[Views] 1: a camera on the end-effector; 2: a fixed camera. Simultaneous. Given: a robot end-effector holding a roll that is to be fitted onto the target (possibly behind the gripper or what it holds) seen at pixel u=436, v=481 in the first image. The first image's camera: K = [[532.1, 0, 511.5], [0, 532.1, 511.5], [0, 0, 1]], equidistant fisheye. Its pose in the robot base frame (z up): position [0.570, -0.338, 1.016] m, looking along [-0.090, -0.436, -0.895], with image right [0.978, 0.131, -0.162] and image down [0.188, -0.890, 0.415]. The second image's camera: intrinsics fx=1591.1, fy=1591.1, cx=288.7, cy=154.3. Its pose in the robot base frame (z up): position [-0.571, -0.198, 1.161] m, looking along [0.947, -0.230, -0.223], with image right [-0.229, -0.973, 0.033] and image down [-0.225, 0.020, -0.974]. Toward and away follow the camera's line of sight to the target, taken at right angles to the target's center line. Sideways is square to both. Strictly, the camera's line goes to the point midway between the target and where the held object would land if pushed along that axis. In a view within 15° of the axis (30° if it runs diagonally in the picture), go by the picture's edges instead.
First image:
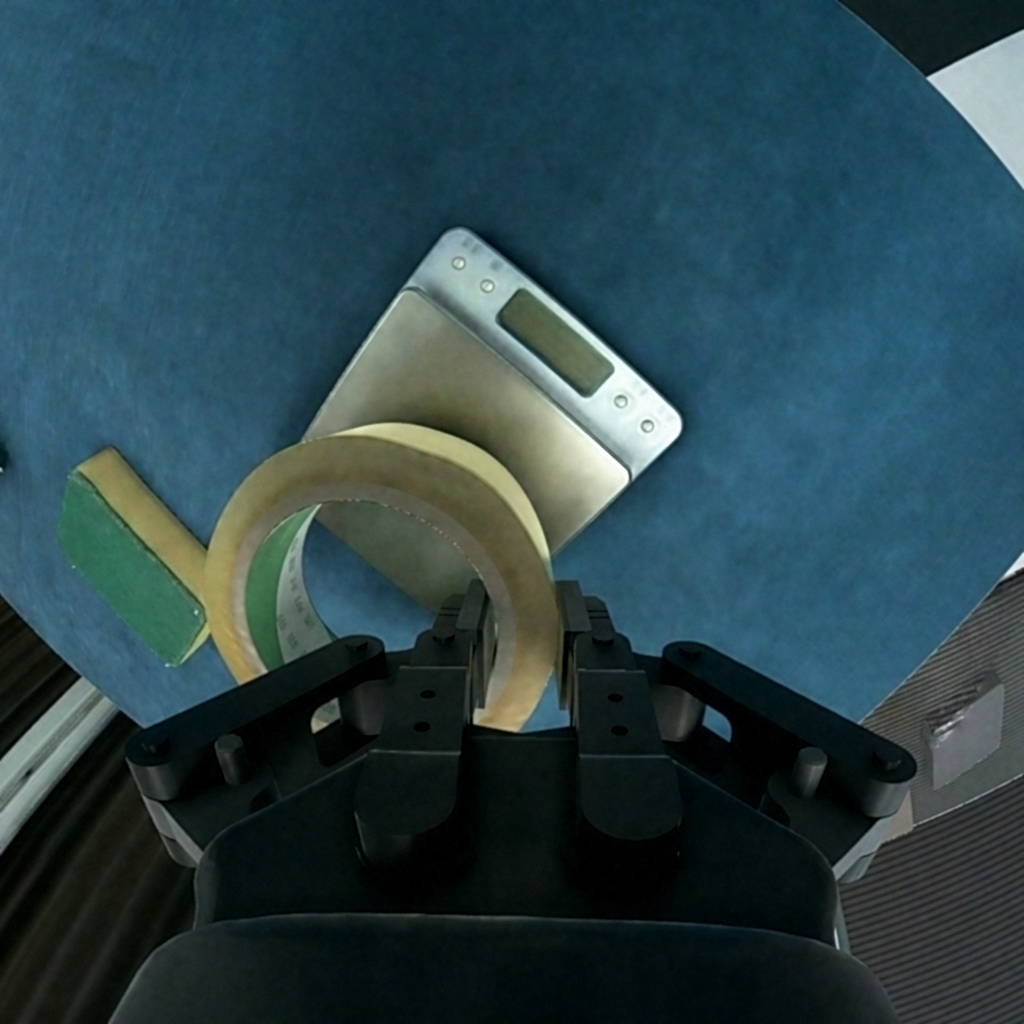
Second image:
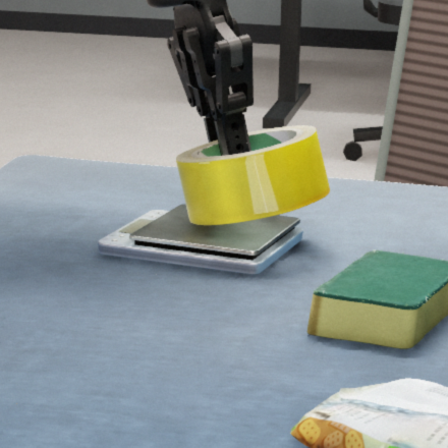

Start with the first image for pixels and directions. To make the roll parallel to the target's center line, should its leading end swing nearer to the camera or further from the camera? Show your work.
Leading end at (399, 574)
30 mm back along its center line: (377, 608)
If it were straight, that would be at (366, 624)
The difference has a component of 16.9 px nearer to the camera
At about 2.35 px/mm, that's 16.9 / 2.35 = 7.2 mm
Its rear end leans asin(7.2 / 30) = 14° that way, so its leading end points further from the camera
So: nearer
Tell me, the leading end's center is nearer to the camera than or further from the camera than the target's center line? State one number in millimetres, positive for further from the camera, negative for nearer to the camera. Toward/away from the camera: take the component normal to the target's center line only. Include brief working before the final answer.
The first image: leading end at (399, 574), target at (436, 481)
The second image: leading end at (260, 204), target at (216, 226)
Let g be the gap along the axis, d the offset away from the first image's camera, and s the offset to the right in the first image
s ≈ 8.4 mm
In the first image it looks 34.0 mm out along the axis: 0.46 g + 0.88 d - 0.04 s = 34.0
In the second image it looks 16.2 mm out along the axis: 0.96 g - 0.08 d + 0.26 s = 16.2
Solving: g = 17.1 mm, d = 30.1 mm
So: 30.1
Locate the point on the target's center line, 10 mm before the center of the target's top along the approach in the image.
(427, 492)
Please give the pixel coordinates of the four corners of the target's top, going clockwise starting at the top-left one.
(406, 279), (640, 478), (464, 641), (273, 486)
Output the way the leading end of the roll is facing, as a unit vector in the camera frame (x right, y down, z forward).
[0.02, -0.23, 0.97]
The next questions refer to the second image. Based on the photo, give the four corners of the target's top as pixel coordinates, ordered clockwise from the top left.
(126, 235), (181, 202), (302, 217), (256, 252)
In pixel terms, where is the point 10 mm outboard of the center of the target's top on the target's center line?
(217, 212)
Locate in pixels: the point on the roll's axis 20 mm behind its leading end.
(254, 178)
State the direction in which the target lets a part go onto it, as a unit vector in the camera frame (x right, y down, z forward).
[-0.03, 0.97, 0.22]
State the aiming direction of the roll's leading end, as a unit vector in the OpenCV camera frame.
[0.20, 0.97, 0.16]
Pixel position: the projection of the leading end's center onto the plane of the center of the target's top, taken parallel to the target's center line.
(259, 227)
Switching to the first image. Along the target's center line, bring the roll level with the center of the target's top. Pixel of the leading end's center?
(414, 551)
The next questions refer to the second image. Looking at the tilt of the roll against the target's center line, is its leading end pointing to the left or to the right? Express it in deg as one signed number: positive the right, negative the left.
13
